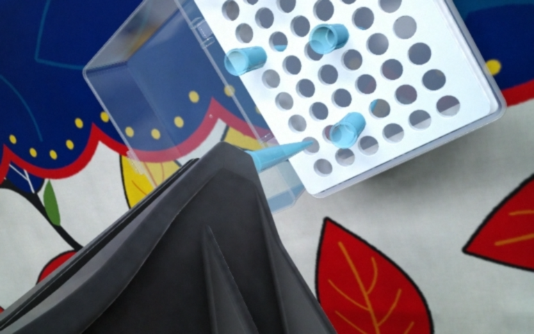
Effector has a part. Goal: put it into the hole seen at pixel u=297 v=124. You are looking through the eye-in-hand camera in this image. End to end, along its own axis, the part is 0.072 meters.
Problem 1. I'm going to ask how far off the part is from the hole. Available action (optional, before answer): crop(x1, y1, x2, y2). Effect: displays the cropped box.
crop(260, 80, 360, 180)
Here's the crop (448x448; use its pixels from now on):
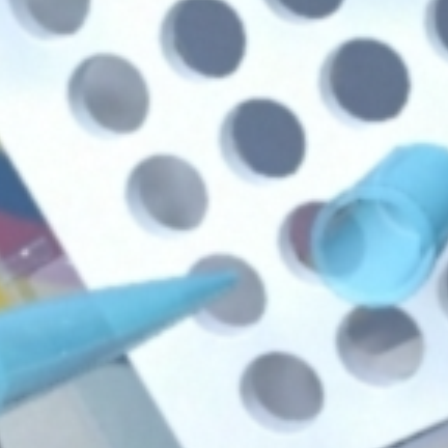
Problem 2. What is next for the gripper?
Swing the part's tail end 4° right and 8° down in the image, pivoting on its leading end. Move the part 7.2 mm left and 6.1 mm up in the image. Then slide it straight in.
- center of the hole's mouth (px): [165, 198]
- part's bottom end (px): [231, 279]
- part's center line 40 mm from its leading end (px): [30, 350]
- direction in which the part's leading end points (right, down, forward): [0.45, -0.18, 0.87]
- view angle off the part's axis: 22°
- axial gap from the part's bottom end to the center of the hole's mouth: 2.2 mm
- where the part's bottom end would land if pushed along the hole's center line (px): [239, 272]
